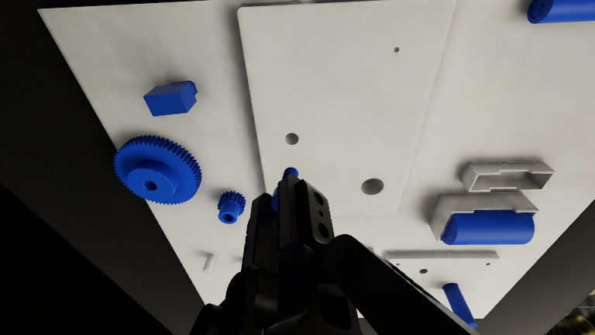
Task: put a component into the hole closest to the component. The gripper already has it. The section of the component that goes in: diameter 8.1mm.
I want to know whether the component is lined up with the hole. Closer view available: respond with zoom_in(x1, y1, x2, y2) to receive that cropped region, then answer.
zoom_in(250, 110, 350, 210)
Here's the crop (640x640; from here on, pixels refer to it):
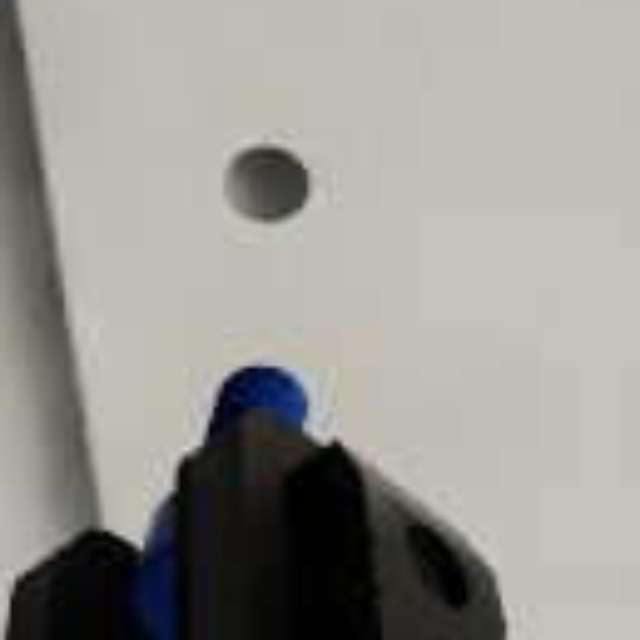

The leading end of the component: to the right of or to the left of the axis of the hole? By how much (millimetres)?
right, 1 mm

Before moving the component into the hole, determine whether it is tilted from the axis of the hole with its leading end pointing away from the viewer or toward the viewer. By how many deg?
Unclear from this view: probably between 0° and 29° away. I'd look again from closer, or from another side.

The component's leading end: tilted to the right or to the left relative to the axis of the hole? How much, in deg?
Unclear from this view: probably between 16° left and 13° right. I'd look again from closer, or from another side.

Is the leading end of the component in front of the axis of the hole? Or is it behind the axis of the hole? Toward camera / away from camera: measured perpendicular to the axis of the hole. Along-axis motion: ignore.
behind

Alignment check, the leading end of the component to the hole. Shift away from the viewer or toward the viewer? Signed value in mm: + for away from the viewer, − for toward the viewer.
-2

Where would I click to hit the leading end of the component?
[262, 401]

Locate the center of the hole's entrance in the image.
[265, 185]

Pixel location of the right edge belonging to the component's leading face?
[308, 407]

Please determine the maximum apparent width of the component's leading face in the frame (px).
93 px

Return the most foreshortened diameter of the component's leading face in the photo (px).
77 px

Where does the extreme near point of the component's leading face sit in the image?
[266, 362]

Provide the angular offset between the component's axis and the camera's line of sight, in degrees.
34°

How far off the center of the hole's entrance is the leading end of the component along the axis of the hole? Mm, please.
33 mm

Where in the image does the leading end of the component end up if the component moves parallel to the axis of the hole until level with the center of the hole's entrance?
[276, 204]
